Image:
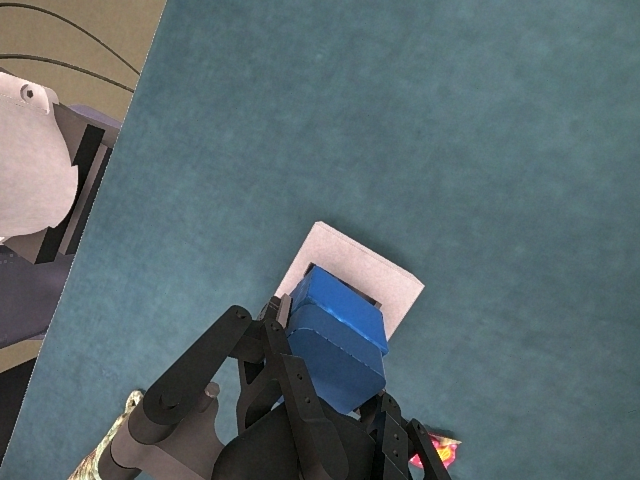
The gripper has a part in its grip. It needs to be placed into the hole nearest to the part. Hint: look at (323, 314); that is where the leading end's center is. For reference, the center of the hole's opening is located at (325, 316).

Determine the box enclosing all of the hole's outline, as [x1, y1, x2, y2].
[272, 261, 382, 369]
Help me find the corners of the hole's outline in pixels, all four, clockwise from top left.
(310, 261), (382, 304), (340, 369), (272, 327)
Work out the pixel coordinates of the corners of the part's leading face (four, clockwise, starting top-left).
(315, 264), (382, 312), (330, 356), (269, 316)
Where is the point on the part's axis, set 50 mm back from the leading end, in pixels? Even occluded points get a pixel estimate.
(316, 371)
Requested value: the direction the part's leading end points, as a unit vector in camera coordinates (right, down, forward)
[0.10, -0.38, 0.92]
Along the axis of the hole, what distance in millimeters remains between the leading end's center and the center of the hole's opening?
15.7 mm
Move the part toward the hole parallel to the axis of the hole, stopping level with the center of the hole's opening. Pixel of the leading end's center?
(325, 306)
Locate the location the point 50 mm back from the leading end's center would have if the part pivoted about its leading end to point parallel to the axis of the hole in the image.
(313, 349)
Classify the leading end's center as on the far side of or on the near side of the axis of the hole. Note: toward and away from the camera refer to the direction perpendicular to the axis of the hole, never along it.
Near side
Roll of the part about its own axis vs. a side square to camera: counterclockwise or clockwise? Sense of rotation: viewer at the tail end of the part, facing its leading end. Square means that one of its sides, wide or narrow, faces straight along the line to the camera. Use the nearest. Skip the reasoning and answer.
Clockwise
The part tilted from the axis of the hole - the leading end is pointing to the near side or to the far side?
Near side
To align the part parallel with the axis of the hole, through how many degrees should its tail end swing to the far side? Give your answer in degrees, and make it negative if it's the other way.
-16
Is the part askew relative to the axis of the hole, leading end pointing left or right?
Left
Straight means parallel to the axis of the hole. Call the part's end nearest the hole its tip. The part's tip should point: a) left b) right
b
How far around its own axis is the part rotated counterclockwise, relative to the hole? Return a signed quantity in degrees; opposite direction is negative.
-9
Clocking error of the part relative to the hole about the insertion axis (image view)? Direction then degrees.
CW 9 deg
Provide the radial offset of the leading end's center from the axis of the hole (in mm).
8.1 mm
